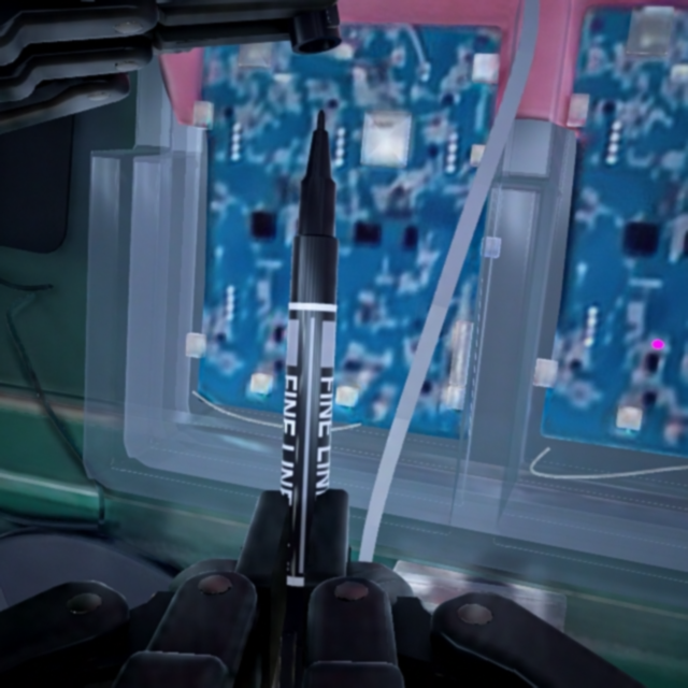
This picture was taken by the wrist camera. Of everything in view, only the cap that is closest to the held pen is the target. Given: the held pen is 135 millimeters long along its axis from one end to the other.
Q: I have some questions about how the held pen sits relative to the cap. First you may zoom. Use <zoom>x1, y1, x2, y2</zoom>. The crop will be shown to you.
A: <zoom>160, 0, 520, 360</zoom>
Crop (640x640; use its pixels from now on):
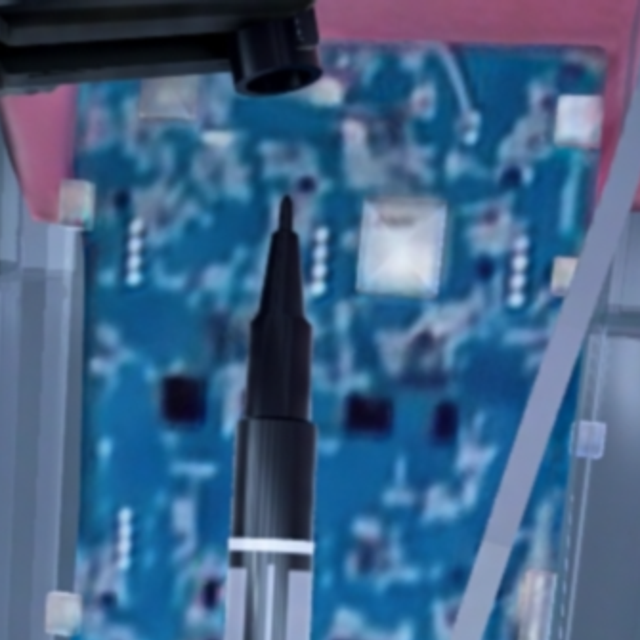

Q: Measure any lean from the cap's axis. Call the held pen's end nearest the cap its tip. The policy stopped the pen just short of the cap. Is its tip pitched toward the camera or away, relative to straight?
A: Its tip is pitched away from the camera.

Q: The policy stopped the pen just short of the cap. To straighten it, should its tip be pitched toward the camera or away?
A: Its tip should be pitched toward the camera.

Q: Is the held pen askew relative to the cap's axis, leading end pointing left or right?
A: right

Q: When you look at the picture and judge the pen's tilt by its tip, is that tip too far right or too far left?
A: The tip is too far right.

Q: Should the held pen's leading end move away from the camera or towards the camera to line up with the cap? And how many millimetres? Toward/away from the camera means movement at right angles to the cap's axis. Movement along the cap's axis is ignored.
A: 9 mm away

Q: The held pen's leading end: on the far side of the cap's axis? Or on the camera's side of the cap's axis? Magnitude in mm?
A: 9 mm to the camera's side
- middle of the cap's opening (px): [278, 80]
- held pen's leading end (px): [287, 195]
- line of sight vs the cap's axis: 73 deg
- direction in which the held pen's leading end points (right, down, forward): [0.05, -1.00, -0.02]
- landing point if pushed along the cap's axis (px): [264, 58]
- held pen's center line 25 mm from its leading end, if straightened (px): [322, 410]
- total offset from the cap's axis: 9 mm
